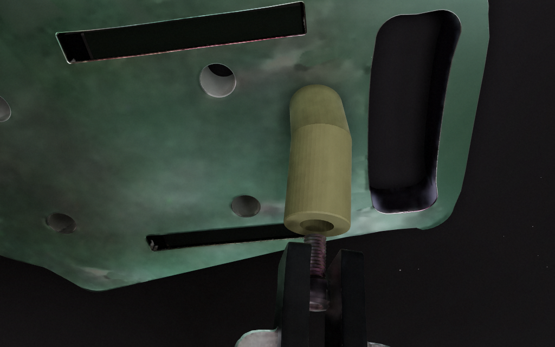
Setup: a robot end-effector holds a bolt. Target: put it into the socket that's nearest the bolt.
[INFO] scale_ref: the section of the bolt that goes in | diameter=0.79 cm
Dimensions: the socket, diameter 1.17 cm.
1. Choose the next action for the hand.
Swing the bolt's rear end 5 degrees away from the camera, pivoting on its leading end. Shift the bolt 3.6 mm toward the camera. Then push it straight in.

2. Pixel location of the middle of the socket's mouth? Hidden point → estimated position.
[316, 225]

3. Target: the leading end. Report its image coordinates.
[315, 238]

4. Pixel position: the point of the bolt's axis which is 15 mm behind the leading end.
[313, 280]

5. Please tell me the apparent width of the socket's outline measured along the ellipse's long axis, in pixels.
34

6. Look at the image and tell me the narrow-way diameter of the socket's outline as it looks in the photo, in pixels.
12

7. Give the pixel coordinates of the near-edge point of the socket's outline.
[317, 219]

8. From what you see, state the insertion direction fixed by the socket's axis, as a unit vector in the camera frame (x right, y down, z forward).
[0.09, -0.88, 0.46]

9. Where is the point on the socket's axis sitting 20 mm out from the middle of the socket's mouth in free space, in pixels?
[313, 284]

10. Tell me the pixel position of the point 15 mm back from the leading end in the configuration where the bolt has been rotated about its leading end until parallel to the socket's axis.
[312, 281]
